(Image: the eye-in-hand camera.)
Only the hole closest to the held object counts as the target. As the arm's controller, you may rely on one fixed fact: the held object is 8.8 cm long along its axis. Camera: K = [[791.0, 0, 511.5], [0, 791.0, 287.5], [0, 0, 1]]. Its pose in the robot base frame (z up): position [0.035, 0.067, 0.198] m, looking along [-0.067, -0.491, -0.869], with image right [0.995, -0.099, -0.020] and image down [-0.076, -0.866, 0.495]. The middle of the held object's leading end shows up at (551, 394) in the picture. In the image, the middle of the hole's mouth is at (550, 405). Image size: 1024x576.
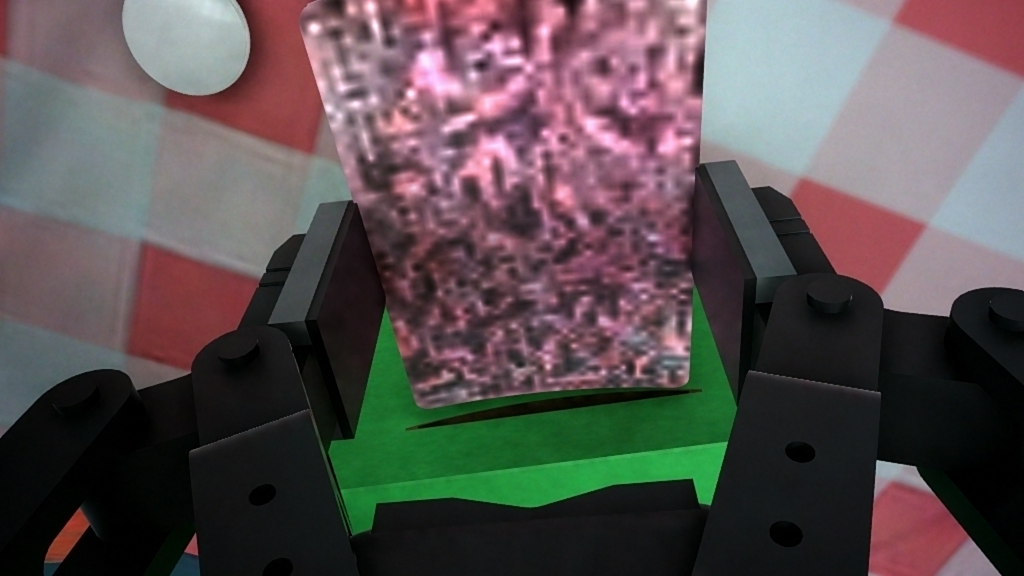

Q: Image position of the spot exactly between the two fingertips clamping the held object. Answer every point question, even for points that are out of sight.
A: (530, 237)
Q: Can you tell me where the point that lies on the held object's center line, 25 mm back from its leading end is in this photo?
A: (540, 309)
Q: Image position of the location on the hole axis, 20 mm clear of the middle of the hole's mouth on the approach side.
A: (535, 326)
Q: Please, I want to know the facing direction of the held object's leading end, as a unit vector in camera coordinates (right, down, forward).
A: [0.12, 0.74, 0.66]
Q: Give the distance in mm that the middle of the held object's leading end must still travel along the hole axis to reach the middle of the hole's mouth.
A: 2.6 mm
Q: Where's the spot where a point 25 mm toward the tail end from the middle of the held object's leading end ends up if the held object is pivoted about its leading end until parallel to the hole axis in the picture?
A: (531, 293)
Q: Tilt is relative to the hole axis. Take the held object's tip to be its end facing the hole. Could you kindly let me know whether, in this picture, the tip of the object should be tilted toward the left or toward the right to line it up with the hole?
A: The tip should be tilted toward the right.
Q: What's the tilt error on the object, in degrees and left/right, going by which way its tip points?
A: 2.4° left
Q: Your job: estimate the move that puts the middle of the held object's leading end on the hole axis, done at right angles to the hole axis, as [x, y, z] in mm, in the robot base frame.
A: [-0.6, 0.0, 0.1]
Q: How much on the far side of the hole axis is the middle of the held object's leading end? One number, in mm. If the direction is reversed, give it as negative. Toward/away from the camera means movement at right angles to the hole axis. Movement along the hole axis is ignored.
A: 0.0
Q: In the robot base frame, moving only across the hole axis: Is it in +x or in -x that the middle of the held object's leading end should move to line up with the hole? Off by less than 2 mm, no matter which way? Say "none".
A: none
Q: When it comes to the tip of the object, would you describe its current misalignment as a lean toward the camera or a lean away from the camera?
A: Away
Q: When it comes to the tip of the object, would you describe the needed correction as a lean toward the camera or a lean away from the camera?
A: Toward
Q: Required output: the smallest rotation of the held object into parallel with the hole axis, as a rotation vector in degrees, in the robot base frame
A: [-12, -1, 4]
